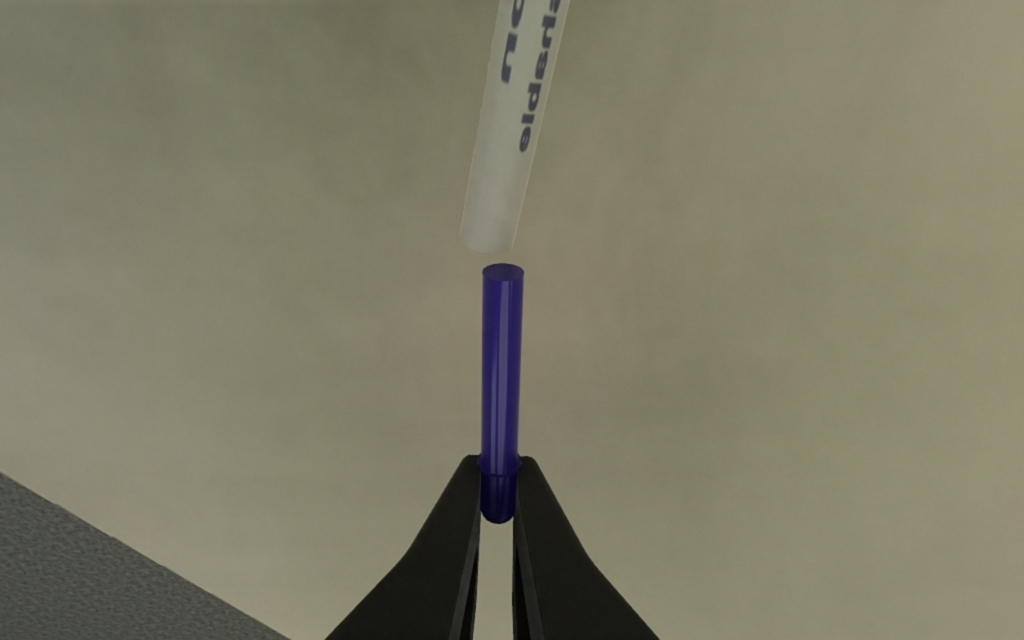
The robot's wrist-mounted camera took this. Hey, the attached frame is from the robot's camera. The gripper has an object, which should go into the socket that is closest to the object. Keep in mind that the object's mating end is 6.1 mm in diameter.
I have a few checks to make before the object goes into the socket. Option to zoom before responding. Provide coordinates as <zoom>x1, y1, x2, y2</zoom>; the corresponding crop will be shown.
<zoom>380, 200, 650, 470</zoom>
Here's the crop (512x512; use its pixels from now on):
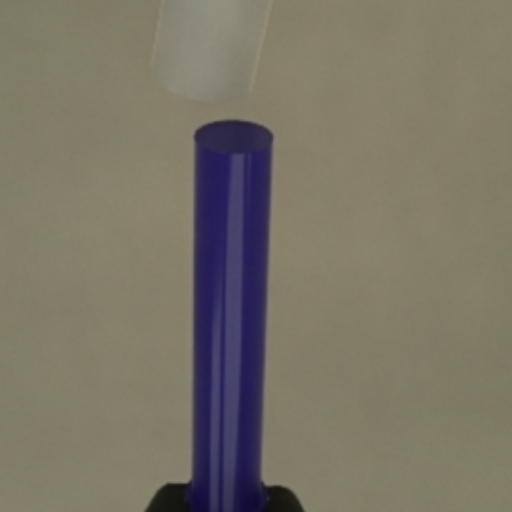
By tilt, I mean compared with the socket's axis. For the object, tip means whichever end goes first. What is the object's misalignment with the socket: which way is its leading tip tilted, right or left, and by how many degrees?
Left, 10 degrees
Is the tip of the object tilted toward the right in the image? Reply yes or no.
no
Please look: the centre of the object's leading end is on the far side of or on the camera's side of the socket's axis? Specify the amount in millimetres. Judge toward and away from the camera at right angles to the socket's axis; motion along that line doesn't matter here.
Camera's side, 6.2 mm
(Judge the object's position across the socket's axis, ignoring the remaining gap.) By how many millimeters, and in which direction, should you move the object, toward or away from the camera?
6.2 mm away from the camera
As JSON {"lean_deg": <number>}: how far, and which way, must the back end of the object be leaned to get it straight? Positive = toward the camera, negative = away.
{"lean_deg": -5}
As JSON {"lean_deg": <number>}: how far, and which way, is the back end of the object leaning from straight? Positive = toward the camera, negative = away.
{"lean_deg": 5}
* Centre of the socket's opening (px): [202, 75]
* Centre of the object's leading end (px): [233, 136]
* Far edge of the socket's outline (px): [206, 56]
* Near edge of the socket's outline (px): [196, 95]
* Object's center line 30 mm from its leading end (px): [227, 441]
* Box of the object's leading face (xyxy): [193, 119, 273, 154]
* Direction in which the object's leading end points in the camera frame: [0.03, -0.86, -0.50]
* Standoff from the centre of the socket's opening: 1.2 mm
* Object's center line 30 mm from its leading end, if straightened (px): [170, 415]
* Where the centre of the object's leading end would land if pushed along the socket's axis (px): [236, 122]
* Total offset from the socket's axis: 7.0 mm
